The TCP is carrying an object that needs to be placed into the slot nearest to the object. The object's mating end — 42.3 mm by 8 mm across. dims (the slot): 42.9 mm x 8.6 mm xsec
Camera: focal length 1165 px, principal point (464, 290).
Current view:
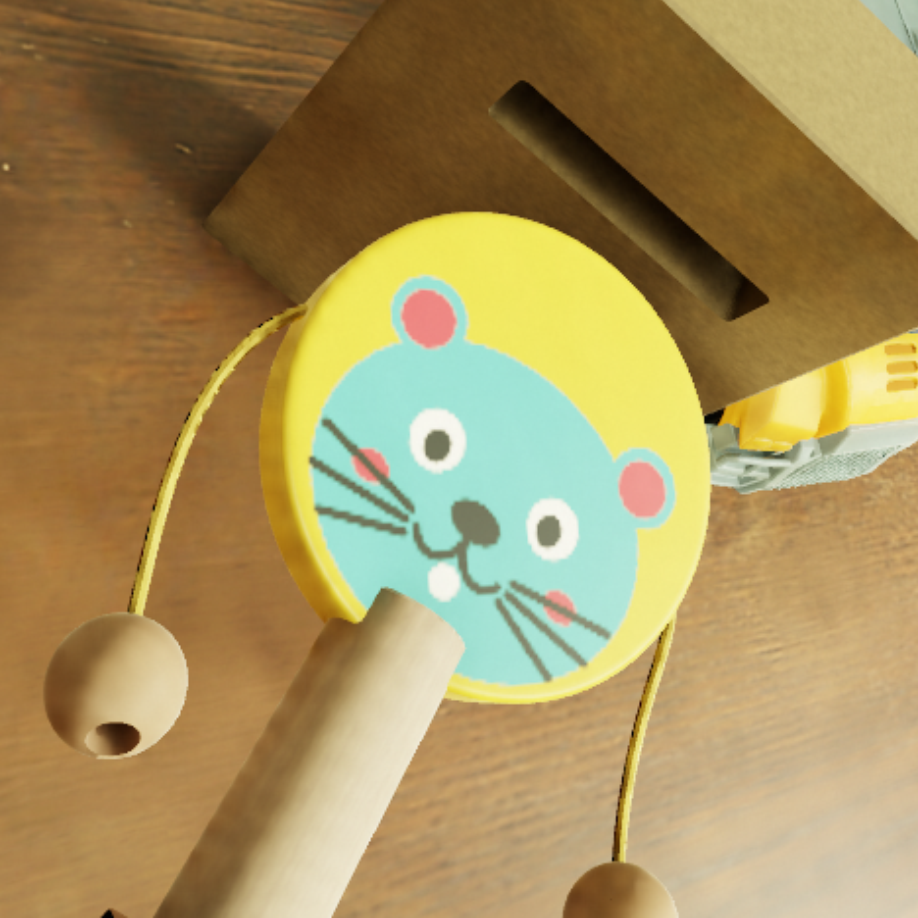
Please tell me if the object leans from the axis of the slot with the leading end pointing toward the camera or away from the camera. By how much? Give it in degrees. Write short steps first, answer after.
Leading end at (594, 273)
50 mm back along its center line: (389, 653)
If it were straight, that would be at (401, 642)
The difference has a component of 18.0 px away from the camera
At about 3.65 px/mm, that's 18.0 / 3.65 = 4.9 mm
Its tail end leans asin(4.9 / 50) = 6° that way, so its leading end points toward the camera
=> Toward, 6°
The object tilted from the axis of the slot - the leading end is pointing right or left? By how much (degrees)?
Right, 1°
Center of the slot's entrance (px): (629, 206)
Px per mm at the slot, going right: 7.9
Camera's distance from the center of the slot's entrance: 14.9 cm
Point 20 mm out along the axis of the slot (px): (571, 318)
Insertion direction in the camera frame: [0.42, -0.69, 0.58]
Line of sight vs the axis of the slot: 47°
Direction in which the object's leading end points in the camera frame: [0.45, -0.74, 0.50]
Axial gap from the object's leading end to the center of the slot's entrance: 14.3 mm
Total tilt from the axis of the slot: 6°
